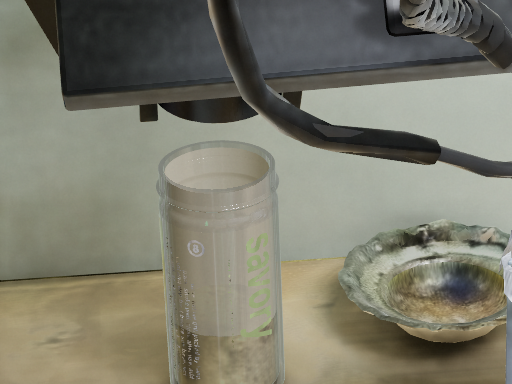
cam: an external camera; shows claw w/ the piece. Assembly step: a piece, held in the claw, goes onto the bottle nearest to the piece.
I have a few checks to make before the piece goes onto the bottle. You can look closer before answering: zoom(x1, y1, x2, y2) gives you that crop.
zoom(100, 0, 340, 240)
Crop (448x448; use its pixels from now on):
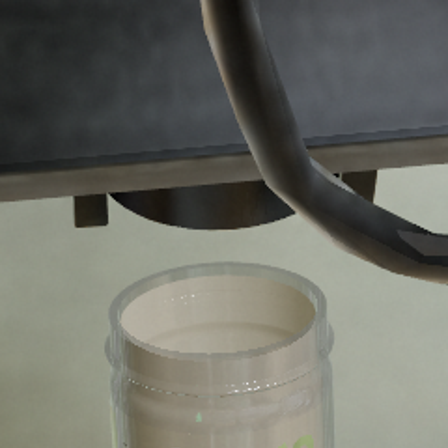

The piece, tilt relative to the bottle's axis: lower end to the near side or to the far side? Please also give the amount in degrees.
10.3° to the far side

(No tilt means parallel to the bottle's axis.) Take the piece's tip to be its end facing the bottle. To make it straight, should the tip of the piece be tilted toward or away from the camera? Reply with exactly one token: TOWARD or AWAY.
TOWARD

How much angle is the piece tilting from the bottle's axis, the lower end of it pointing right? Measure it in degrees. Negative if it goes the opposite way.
-0.3

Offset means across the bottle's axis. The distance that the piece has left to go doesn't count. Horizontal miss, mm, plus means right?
2.2 mm

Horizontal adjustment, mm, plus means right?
-2.2 mm

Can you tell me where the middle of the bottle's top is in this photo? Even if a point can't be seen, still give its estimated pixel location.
(217, 308)

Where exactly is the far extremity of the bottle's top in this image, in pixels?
(215, 261)

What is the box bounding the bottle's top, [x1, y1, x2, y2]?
[108, 262, 326, 357]

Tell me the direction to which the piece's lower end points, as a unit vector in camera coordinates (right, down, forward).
[0.03, 0.80, 0.60]

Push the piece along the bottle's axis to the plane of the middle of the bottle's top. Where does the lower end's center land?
(228, 309)
